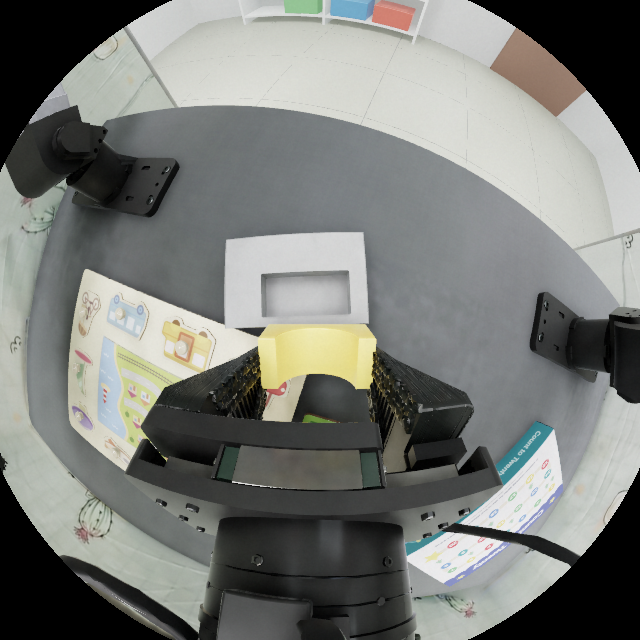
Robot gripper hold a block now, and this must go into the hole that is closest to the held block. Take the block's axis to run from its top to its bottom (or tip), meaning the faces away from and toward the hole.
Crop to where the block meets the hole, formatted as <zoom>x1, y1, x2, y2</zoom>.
<zoom>210, 230, 440, 460</zoom>
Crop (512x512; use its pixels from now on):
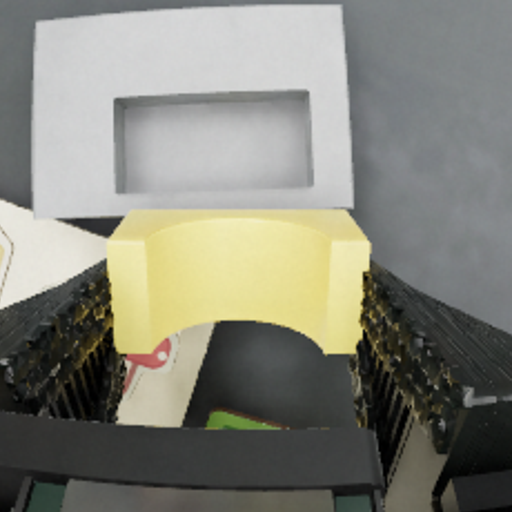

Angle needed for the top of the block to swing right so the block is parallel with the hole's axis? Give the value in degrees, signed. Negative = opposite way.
0

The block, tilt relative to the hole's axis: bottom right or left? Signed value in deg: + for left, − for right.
0
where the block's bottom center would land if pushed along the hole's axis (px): (238, 256)

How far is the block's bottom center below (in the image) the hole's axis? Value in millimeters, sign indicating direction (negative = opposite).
34

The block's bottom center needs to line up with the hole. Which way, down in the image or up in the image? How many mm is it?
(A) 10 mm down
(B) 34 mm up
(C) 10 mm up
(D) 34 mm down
B

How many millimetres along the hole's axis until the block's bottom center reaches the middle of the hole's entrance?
Unclear from nearly end-on: about 0 to 16 mm. A look from the side would settle it.

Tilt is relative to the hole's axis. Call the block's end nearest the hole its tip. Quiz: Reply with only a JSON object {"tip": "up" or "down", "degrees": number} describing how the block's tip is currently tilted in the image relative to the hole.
{"tip": "up", "degrees": 15}
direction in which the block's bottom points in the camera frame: [-0.01, -0.23, 0.97]
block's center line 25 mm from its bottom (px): (238, 297)
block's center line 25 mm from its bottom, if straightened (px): (237, 270)
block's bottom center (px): (238, 259)
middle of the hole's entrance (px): (212, 141)
